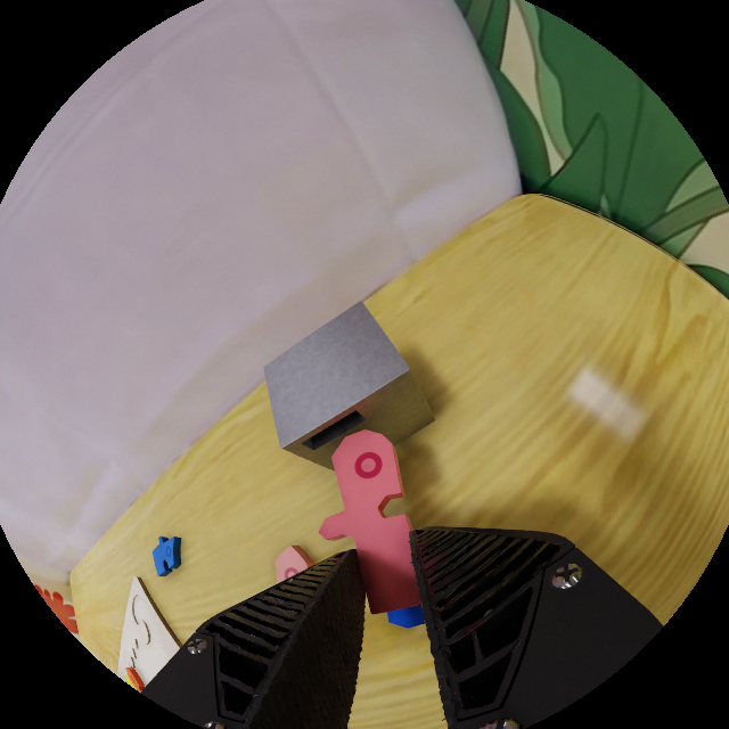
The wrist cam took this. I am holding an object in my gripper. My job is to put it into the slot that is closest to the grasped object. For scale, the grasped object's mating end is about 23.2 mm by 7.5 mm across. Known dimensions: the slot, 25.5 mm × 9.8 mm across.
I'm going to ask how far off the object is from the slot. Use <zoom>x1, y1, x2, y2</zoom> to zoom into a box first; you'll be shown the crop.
<zoom>150, 320, 500, 670</zoom>
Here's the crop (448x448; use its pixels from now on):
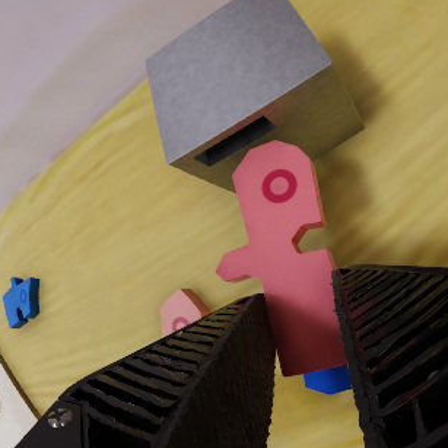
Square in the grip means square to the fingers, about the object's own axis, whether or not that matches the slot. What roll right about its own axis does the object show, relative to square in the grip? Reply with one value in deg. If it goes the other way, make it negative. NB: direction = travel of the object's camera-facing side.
0
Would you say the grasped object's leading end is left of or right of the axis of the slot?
Right
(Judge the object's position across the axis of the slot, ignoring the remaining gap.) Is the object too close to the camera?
No.
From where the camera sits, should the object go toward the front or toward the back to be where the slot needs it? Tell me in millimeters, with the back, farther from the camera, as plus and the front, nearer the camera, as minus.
-3.1 mm
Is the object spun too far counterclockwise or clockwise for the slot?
Clockwise
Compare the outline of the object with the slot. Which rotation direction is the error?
Clockwise
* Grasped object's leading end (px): (267, 148)
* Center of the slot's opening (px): (234, 143)
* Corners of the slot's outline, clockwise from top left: (192, 158), (263, 115), (276, 127), (209, 166)
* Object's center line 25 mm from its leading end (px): (286, 225)
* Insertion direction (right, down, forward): [-0.37, -0.67, 0.64]
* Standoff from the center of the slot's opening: 4.4 mm
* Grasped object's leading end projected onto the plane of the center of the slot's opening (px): (262, 137)
